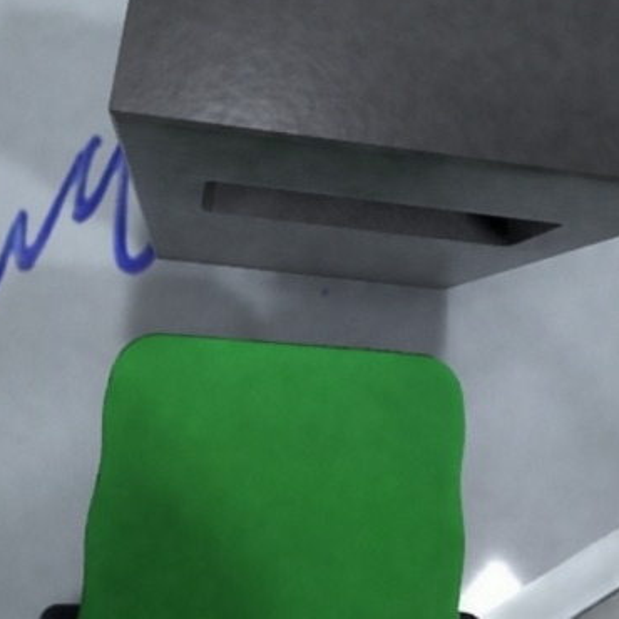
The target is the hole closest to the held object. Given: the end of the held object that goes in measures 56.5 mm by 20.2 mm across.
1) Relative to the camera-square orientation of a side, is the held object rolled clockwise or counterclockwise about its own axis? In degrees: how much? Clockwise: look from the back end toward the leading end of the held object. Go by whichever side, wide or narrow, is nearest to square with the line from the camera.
7° clockwise
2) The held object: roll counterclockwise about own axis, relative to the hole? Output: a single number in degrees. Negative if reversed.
0
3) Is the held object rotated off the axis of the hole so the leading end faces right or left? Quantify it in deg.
1° left
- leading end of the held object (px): (288, 341)
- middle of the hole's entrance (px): (373, 217)
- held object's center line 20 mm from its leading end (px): (279, 470)
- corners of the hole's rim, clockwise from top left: (203, 179), (568, 224), (508, 247), (201, 211)
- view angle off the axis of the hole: 77°
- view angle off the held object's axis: 88°
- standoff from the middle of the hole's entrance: 21.6 mm
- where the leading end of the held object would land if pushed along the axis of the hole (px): (299, 216)
